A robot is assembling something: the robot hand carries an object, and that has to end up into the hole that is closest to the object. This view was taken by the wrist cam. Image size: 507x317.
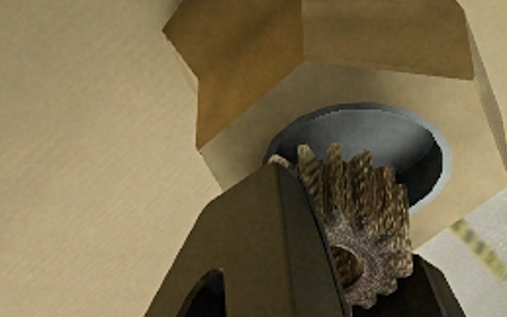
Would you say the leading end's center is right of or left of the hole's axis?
left
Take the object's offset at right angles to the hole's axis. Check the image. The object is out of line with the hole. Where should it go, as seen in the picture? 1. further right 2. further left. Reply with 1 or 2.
1
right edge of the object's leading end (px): [407, 199]
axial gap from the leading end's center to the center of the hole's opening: 2.8 mm
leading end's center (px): [324, 203]
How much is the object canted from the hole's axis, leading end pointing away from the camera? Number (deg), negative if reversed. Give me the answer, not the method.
5
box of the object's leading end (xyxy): [242, 143, 406, 258]
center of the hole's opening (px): [357, 167]
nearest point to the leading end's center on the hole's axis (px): [358, 184]
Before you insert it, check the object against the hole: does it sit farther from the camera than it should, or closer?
Farther
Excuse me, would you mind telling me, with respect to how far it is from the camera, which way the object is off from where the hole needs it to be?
Too far from the camera
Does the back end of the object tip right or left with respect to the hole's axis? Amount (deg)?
left, 1 degree
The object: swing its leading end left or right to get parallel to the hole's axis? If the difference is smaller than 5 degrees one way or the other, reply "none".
none
